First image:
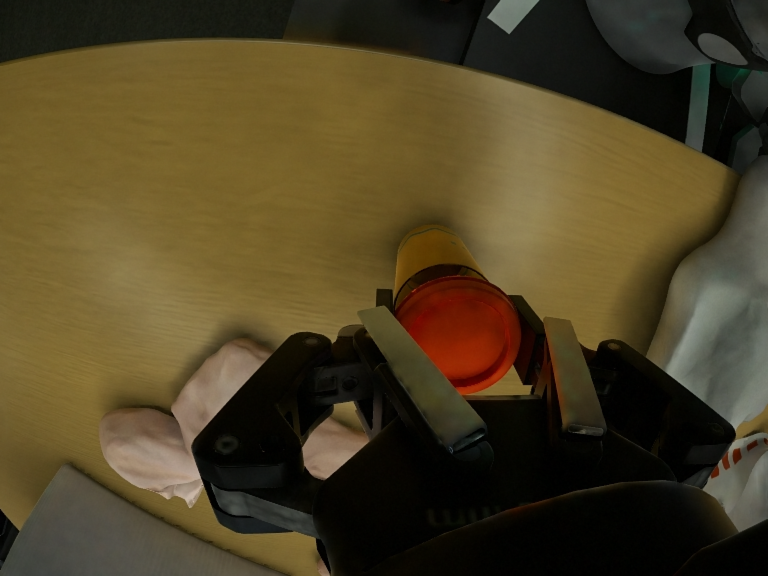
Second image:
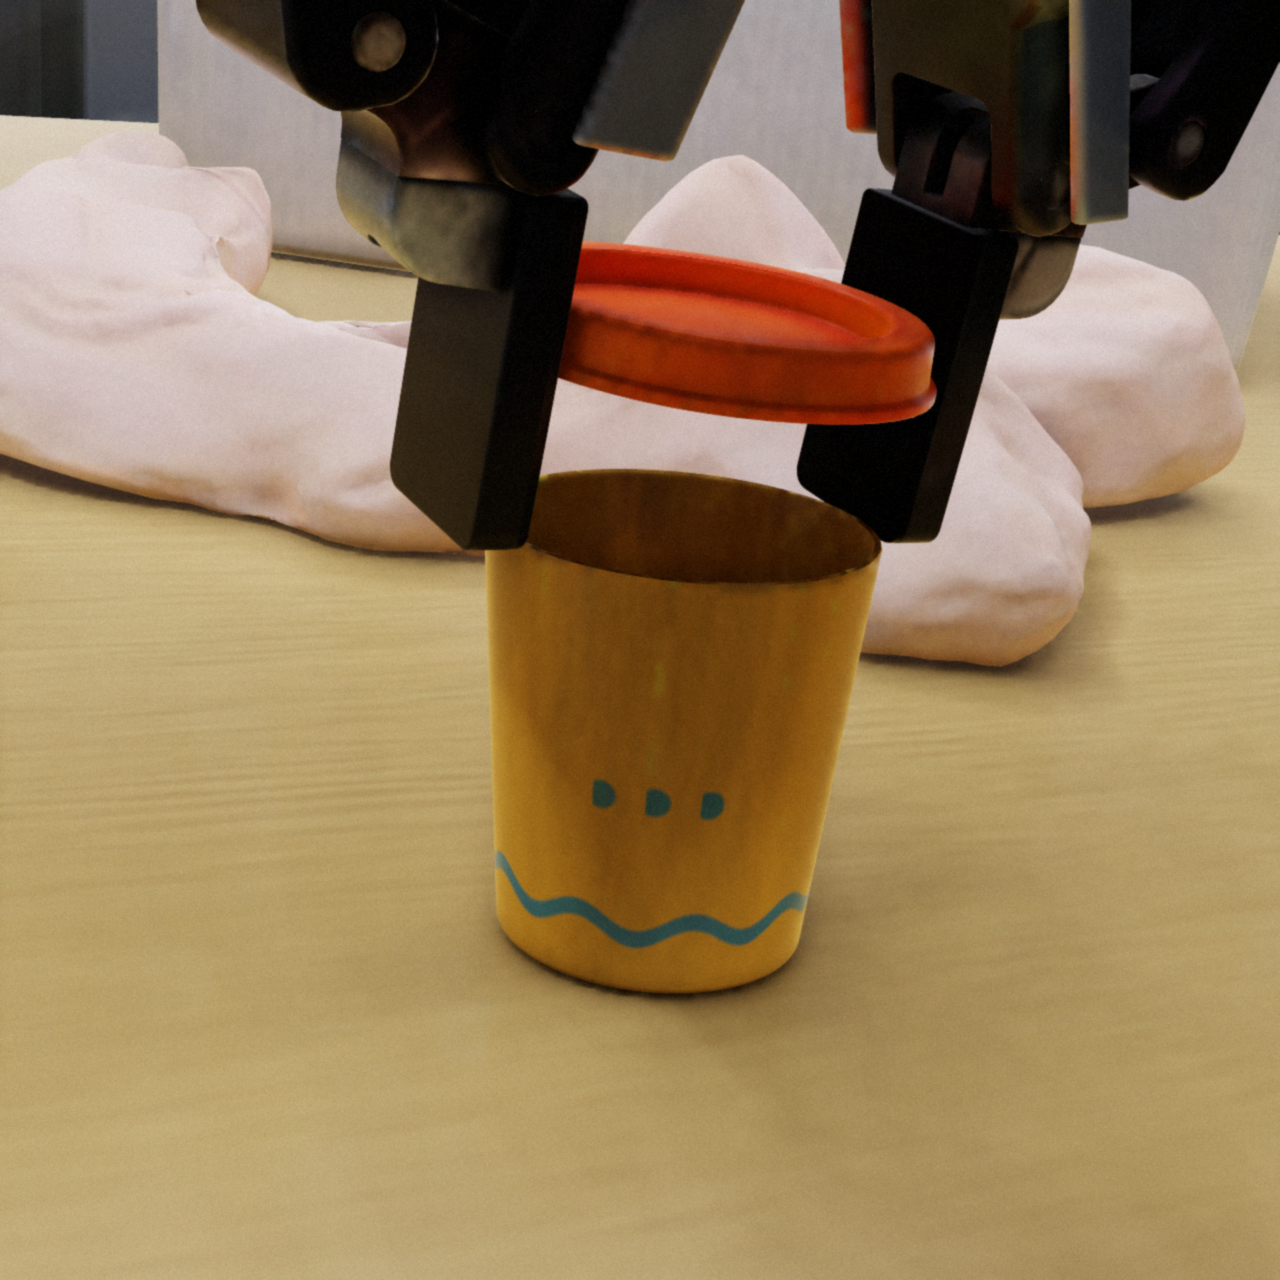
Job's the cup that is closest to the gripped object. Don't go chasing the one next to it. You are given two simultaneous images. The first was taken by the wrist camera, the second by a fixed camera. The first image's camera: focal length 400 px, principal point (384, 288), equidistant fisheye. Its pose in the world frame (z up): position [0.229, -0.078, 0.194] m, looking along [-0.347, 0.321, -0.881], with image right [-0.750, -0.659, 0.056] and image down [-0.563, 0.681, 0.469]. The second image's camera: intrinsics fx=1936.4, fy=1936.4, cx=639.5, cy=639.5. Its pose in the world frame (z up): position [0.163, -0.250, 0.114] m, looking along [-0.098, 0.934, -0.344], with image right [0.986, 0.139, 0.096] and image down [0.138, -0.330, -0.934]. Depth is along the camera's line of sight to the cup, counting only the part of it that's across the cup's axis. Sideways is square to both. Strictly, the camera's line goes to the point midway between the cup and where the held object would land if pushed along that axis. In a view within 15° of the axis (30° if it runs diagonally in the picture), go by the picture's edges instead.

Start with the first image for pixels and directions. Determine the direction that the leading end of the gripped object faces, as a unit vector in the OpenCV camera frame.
[-0.03, -0.42, 0.91]

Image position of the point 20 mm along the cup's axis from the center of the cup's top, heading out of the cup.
(455, 336)

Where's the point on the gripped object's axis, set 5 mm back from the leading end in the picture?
(457, 343)

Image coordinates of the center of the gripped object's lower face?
(455, 336)

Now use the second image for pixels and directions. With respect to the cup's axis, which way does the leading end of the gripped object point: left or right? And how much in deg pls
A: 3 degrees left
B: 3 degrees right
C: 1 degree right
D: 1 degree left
A

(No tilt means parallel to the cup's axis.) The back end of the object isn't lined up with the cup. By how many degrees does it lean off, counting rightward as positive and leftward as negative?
+3°

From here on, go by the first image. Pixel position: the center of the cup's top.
(446, 310)

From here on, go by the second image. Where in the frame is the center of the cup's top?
(684, 522)

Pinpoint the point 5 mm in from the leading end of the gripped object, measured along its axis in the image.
(707, 315)

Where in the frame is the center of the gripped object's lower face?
(700, 359)

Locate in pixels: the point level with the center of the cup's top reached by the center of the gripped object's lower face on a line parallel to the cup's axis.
(683, 521)

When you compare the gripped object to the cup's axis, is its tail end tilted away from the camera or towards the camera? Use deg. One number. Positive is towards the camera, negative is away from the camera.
1

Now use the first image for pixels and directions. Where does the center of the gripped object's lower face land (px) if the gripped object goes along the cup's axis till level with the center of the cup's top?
(446, 310)

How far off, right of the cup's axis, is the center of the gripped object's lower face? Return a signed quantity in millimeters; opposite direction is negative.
-0.2
